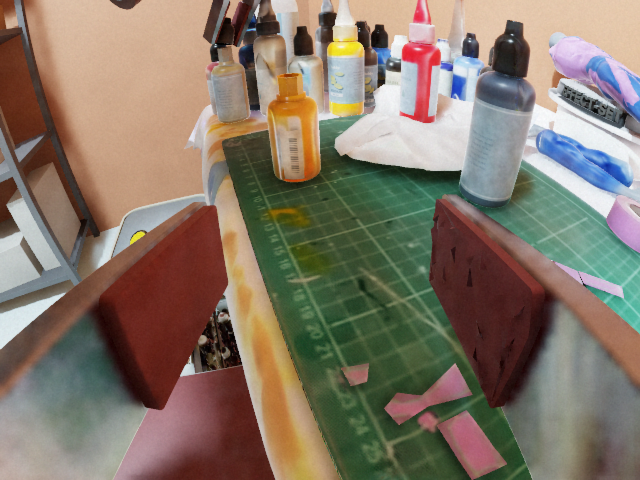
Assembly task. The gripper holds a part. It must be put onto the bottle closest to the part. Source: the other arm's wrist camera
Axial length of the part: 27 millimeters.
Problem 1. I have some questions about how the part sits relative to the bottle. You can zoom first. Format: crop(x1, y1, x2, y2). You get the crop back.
crop(170, 0, 270, 100)
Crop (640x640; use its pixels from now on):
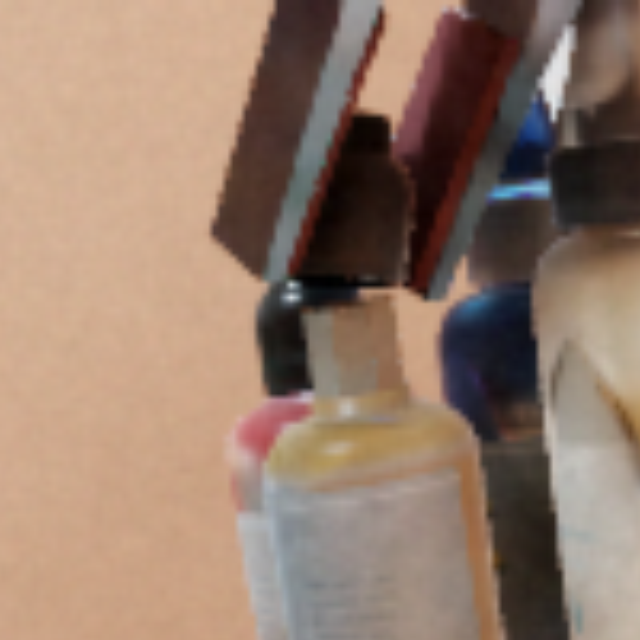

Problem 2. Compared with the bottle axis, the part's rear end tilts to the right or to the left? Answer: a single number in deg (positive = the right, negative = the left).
14

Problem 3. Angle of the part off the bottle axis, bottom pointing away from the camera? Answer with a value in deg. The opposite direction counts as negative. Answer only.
-11

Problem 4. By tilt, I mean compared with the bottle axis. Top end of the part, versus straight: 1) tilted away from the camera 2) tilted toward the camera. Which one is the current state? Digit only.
1
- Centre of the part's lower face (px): (340, 282)
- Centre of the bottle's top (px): (348, 303)
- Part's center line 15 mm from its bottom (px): (352, 189)
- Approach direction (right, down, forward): [0.04, 0.77, 0.64]
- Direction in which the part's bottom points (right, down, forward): [-0.14, 0.89, 0.42]
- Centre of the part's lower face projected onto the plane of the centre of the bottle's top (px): (343, 304)
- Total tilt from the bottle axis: 18°
